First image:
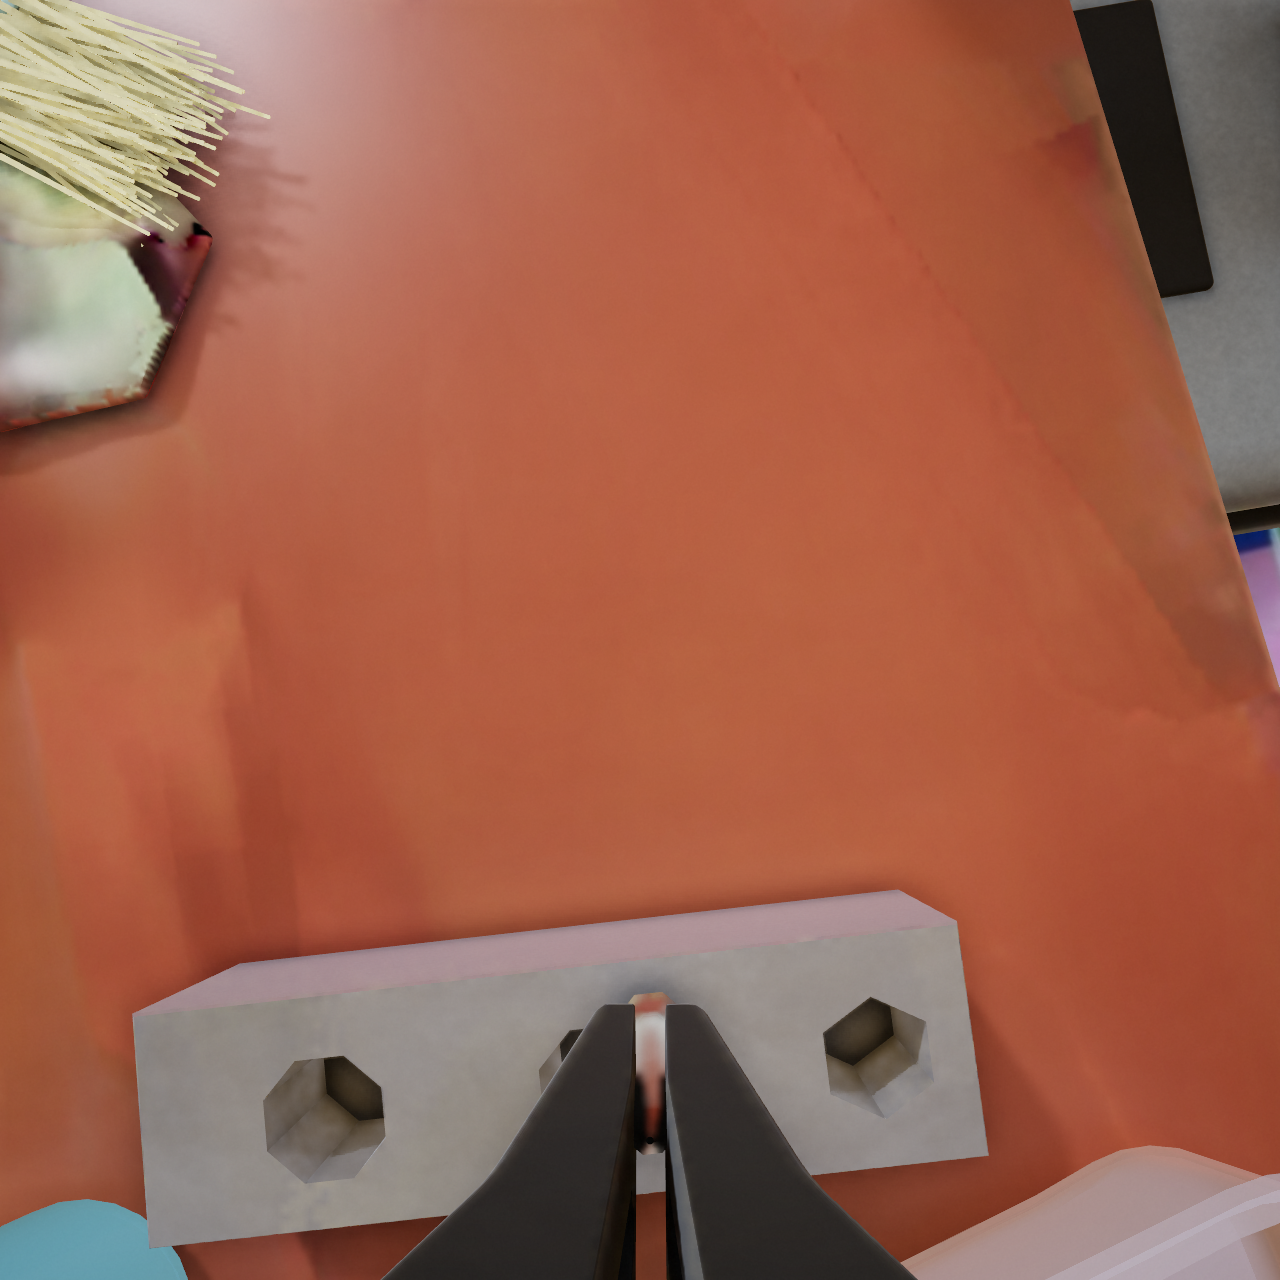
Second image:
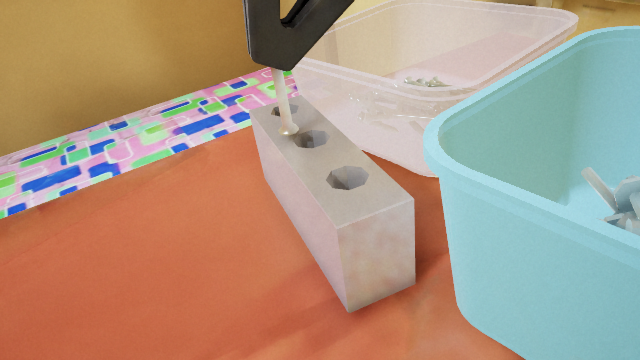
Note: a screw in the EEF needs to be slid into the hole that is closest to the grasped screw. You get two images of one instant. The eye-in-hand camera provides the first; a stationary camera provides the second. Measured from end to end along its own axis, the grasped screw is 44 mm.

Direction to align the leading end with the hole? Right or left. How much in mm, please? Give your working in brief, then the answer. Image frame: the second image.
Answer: Leading end at (289, 132), hole at (311, 138)
Gap along the axis ≈ 2.0 mm
Pushed straight in, it lands at (290, 137)
Its miss has a component of 21.0 px left
Scale that way ≈ 2.6 px/mm
Offset = 21.0 / 2.6 = 8.1 mm
So: 8.1 mm right
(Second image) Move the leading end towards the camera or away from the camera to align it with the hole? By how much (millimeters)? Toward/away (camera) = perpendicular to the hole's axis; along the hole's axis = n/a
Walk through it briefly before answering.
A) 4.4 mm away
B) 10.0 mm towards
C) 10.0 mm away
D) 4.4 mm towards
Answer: The second image: leading end at (289, 132), hole at (311, 138)
The first image: leading end at (651, 1026), hole at (600, 1088)
Let g be the gap along the axis, d the offset away from the second image's camera, and s the offset to the right in the second image
s ≈ -8.1 mm
In the second image it looks 3.8 mm out along the axis: 0.88 g + 0.48 d + 0.01 s = 3.8
In the first image it looks 4.2 mm across the axis (right is positive): 1.0 d + 0.03 s = 4.2
Solving: g = 2.0 mm, d = 4.4 mm
So: D
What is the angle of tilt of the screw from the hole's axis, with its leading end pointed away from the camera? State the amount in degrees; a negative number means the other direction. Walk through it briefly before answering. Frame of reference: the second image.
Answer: Leading end at (289, 132)
20 mm back along its center line: (279, 84)
If it were straight, that would be at (279, 84)
The difference has a component of 0.1 px away from the camera
At about 1.03 px/mm, that's 0.1 / 1.03 = 0.1 mm
Its tail end leans asin(0.1 / 20) = 0° that way
So: 0
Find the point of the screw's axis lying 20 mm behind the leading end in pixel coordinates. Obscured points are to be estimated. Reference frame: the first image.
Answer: (651, 1067)
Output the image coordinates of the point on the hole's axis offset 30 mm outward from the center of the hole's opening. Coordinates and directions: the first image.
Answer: (583, 1174)
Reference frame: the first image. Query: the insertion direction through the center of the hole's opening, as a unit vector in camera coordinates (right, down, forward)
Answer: [0.02, 0.10, 1.00]
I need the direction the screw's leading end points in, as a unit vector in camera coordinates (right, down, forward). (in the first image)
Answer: [0.01, 0.10, 0.99]
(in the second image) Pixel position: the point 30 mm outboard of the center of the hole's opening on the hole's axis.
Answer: (299, 63)
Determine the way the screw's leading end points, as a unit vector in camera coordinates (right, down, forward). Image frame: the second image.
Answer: [0.14, 0.82, 0.56]
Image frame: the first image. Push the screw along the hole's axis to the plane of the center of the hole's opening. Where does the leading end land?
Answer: (652, 1022)
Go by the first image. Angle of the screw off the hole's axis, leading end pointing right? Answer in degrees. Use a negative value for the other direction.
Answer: 0
